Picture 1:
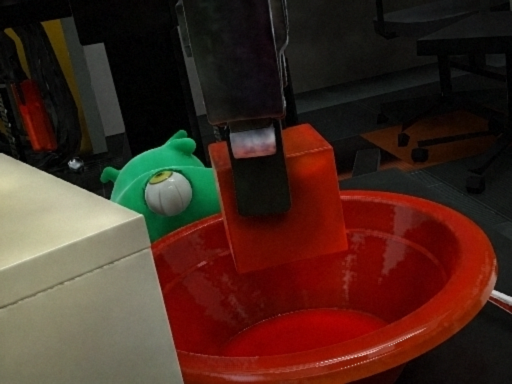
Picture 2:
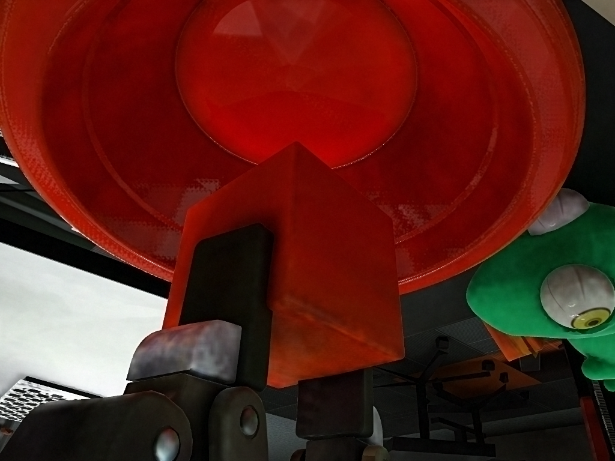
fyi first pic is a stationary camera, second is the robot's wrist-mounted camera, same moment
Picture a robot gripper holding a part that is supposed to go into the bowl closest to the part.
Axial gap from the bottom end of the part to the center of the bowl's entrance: 8.4 mm
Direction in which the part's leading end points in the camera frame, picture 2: [0.03, -0.82, 0.57]
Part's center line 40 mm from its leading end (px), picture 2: (283, 332)
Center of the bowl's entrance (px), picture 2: (288, 189)
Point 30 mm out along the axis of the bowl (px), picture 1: (276, 200)
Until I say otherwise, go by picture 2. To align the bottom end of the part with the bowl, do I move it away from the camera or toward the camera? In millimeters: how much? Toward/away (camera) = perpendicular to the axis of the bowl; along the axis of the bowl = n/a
Toward, 1.7 mm
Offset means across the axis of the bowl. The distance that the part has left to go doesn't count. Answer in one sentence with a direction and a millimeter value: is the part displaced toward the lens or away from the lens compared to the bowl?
It is displaced 1.7 mm away from the lens.
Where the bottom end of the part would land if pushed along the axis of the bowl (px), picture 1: (287, 260)
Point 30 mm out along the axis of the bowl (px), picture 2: (281, 268)
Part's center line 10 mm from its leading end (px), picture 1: (280, 223)
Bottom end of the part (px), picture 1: (284, 243)
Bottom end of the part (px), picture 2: (290, 213)
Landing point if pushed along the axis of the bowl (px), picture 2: (292, 192)
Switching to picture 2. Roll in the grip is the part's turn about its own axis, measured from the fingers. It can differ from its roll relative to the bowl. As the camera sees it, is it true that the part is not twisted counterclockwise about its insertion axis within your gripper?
No
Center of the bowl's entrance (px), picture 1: (287, 262)
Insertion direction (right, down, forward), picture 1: [0.17, 0.93, 0.33]
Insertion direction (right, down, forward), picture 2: [0.04, -0.82, 0.57]
